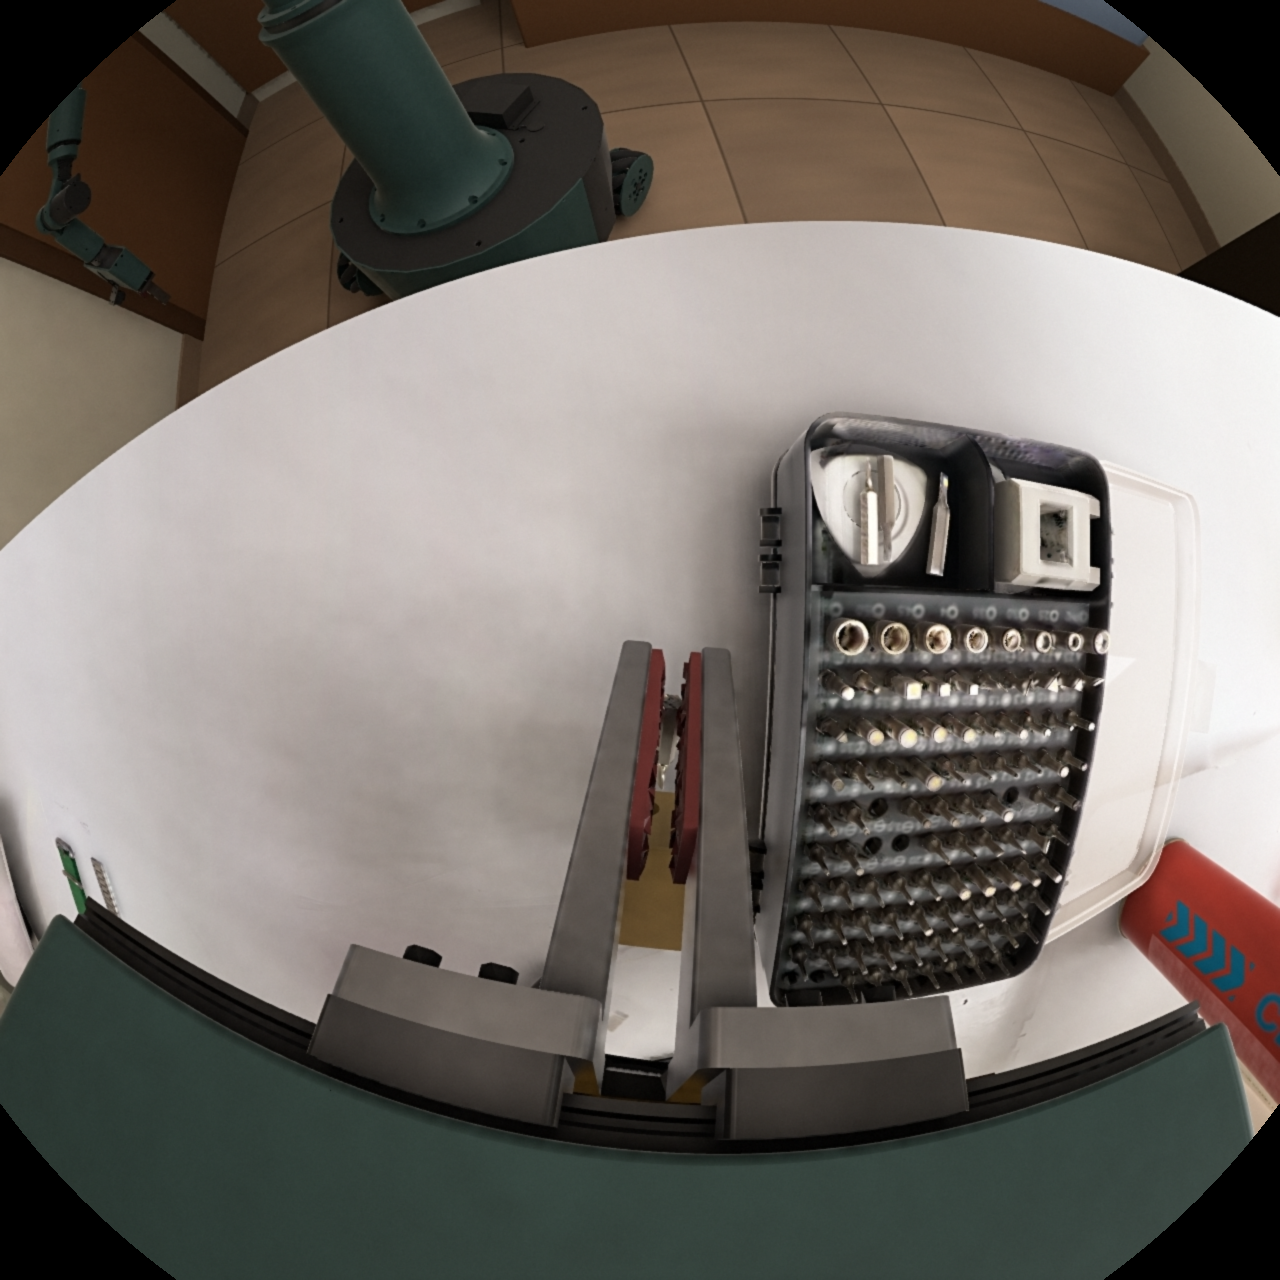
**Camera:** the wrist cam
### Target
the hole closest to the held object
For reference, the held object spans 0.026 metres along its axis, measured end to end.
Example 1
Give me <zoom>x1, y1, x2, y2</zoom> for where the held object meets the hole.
<zoom>590, 650, 790, 850</zoom>
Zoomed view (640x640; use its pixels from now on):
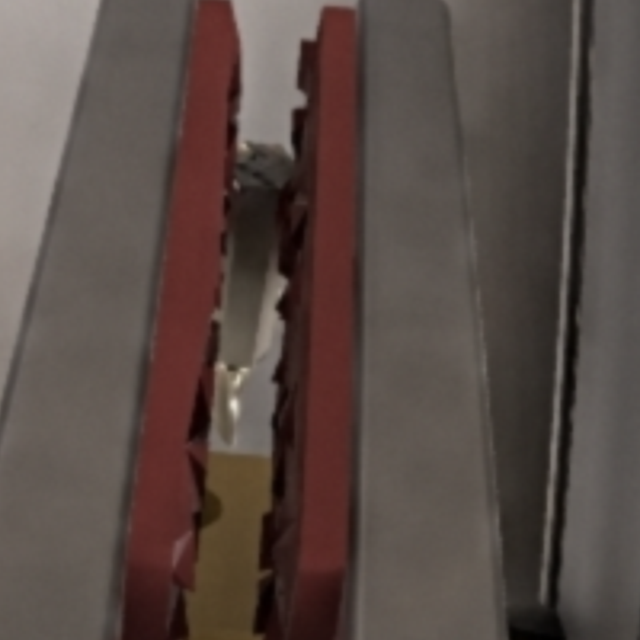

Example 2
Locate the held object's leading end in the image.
(222, 432)

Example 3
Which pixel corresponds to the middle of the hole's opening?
(186, 507)

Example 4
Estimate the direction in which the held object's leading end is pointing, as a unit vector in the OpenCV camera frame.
[-0.07, 0.81, 0.58]

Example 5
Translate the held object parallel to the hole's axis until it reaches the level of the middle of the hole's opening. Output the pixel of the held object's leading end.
(220, 490)

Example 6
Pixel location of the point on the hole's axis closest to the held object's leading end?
(188, 448)

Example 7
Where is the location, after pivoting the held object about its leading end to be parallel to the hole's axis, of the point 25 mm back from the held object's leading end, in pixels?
(237, 117)

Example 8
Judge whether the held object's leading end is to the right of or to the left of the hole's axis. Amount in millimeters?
Right, 2 mm

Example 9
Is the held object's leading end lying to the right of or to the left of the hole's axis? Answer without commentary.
Right

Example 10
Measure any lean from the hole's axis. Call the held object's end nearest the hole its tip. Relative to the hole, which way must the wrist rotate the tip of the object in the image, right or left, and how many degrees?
Right, 3 degrees

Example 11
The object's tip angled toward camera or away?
away

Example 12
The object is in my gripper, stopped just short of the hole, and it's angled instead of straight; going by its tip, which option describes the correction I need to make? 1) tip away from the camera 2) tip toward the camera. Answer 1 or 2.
2

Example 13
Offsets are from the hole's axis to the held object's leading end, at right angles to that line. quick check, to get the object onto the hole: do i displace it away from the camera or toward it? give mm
toward the camera, 2 mm

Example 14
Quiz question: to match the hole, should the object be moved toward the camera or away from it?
Toward it
